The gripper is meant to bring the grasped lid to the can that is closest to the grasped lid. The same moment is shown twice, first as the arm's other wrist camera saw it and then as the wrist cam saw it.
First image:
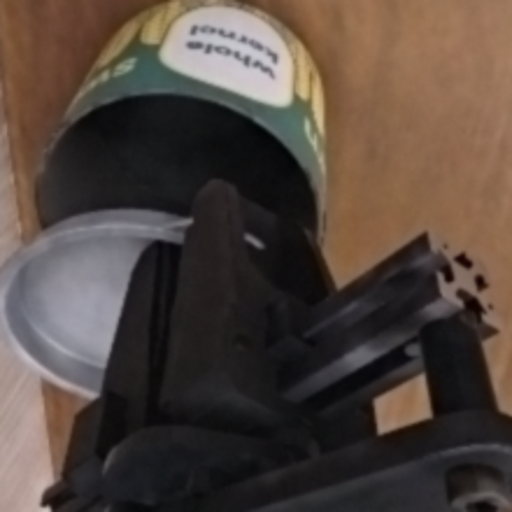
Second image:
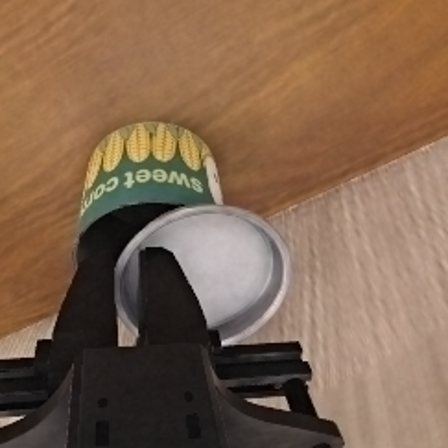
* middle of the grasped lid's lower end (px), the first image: (141, 299)
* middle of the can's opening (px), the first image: (172, 217)
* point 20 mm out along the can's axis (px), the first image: (156, 275)
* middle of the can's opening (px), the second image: (153, 258)
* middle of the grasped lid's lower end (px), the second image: (199, 268)
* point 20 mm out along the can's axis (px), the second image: (153, 302)
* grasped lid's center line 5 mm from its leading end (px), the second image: (201, 278)
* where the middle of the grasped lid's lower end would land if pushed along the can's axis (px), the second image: (196, 250)
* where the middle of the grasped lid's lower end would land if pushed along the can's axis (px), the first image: (149, 273)

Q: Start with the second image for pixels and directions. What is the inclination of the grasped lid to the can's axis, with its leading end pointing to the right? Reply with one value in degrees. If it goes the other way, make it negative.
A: -5.9

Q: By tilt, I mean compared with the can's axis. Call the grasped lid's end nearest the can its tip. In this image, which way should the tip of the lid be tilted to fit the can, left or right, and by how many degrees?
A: Right, 5.9 degrees

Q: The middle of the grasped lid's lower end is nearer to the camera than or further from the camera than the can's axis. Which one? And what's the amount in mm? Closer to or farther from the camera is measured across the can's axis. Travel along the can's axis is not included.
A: nearer, 3.4 mm

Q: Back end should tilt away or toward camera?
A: away

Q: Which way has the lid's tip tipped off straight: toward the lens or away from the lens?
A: Away from the lens, by 9.5°.

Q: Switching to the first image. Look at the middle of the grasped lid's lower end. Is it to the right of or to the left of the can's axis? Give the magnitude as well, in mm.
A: left, 1.6 mm

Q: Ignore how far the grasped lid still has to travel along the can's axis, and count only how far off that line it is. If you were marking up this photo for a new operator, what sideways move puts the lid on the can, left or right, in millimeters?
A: Right, 1.6 mm
